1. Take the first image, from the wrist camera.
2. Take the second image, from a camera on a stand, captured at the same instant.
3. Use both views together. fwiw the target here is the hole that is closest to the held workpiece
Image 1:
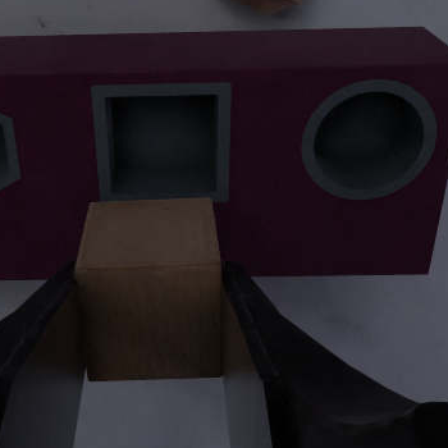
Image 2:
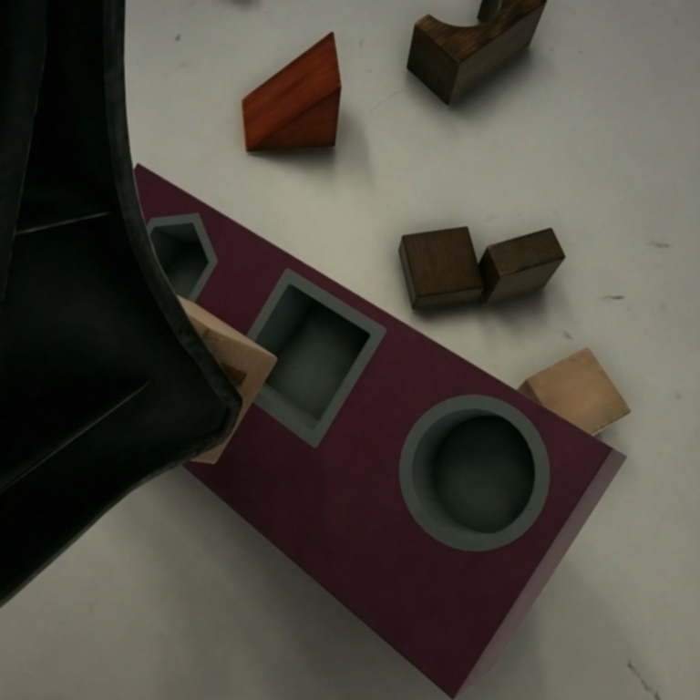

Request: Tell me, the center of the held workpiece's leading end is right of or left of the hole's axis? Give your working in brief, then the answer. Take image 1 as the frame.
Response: Leading end at (153, 250), hole at (162, 146)
Gap along the axis ≈ 29.6 mm
Pushed straight in, it lands at (155, 192)
Its miss has a component of 5.7 px left
Scale that way ≈ 3.41 px/mm
Offset = 5.7 / 3.41 = 1.7 mm
Answer: Left
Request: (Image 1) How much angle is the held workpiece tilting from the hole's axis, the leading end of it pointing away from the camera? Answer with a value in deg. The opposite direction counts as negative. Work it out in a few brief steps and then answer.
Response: Leading end at (153, 250)
30 mm back along its center line: (151, 326)
If it were straight, that would be at (150, 331)
The difference has a component of 4.9 px closer to the camera
At about 3.59 px/mm, that's 4.9 / 3.59 = 1.4 mm
Its tail end leans asin(1.4 / 30) = 3° that way, so its leading end points farther from the camera
Answer: 3
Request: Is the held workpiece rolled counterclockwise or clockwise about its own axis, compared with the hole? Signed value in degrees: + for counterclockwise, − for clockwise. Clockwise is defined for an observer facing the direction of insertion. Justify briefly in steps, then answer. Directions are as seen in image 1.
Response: Across its leading end, its midline runs from (94, 252) to (212, 248)
Matched to the hole, that would run from (94, 251) to (212, 249)
So it's rolled about 1° counterclockwise
Answer: 1
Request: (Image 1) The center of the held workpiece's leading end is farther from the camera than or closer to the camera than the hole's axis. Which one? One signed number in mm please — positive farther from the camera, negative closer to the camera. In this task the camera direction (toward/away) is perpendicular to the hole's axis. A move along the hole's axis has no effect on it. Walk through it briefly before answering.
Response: Image 1: leading end at (153, 250), hole at (162, 146)
Image 2: leading end at (205, 381), hole at (300, 355)
Let g be the gap along the axis, d the offset away from image 1's camera, and s the offset to the right in image 1
s ≈ -1.7 mm
In image 1 it looks 26.7 mm out along the axis: 0.44 g + 0.9 d + 0.01 s = 26.7
In image 2 it looks 14.3 mm across the axis (down is positive): 0.96 d + 0.27 s = 14.3
Solving: g = 29.3 mm, d = 15.4 mm
Answer: 15.4
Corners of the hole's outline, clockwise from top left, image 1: (104, 97), (218, 94), (216, 192), (111, 194)
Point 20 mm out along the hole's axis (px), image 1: (162, 180)
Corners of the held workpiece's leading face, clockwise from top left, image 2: (195, 303), (279, 358), (215, 465), (136, 402)
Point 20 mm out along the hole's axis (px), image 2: (263, 341)
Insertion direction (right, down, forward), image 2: [0.42, 0.18, 0.89]
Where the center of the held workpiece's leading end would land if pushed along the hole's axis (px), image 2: (267, 396)
